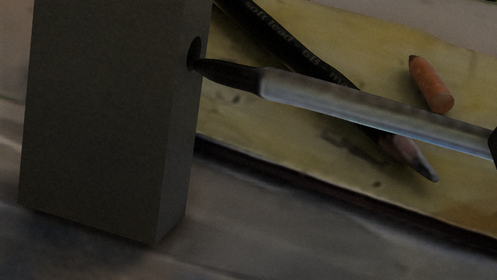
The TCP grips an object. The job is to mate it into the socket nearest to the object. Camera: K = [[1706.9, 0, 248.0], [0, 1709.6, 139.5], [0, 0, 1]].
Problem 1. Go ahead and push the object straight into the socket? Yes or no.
No. Move the object 2.7 mm up in the image and 1.6 mm farther from the camera. Then push it straight in.
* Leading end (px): [194, 63]
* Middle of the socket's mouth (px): [193, 54]
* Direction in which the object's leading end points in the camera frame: [-0.92, -0.26, 0.30]
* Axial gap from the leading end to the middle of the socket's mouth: 1.7 mm
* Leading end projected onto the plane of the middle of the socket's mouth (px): [189, 62]
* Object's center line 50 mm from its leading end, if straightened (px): [350, 106]
